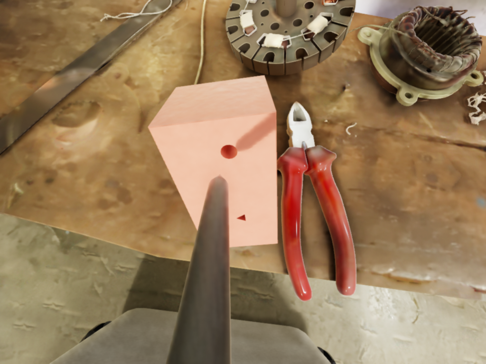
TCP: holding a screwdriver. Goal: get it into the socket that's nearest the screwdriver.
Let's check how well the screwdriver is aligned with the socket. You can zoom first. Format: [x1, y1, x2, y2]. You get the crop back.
[170, 120, 330, 280]
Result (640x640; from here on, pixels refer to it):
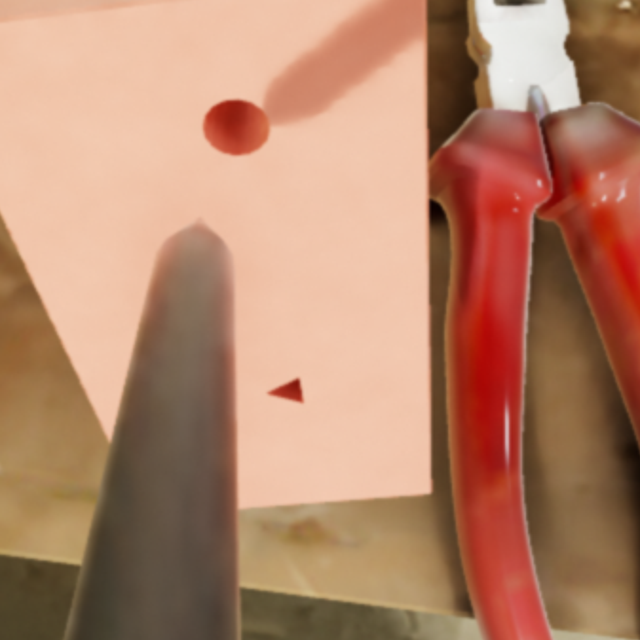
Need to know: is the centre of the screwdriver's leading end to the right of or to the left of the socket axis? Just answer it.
left
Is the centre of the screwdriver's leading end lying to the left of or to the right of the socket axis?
left
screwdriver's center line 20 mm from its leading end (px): [190, 314]
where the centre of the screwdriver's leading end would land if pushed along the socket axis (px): [210, 118]
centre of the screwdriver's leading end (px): [200, 216]
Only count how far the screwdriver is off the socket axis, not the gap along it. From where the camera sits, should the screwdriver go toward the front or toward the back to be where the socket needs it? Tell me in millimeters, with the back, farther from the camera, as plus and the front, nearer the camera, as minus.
+0.8 mm
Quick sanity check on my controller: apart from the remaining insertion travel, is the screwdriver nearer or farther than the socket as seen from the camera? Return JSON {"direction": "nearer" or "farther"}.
{"direction": "nearer"}
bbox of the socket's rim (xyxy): [203, 99, 269, 155]
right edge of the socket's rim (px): [270, 131]
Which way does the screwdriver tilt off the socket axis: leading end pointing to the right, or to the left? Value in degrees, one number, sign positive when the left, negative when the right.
1
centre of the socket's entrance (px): [236, 128]
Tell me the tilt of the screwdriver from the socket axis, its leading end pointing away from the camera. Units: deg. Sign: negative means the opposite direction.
22
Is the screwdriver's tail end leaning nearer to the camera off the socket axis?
yes
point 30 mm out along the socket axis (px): [222, 351]
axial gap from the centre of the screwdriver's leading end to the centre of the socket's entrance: 15.5 mm
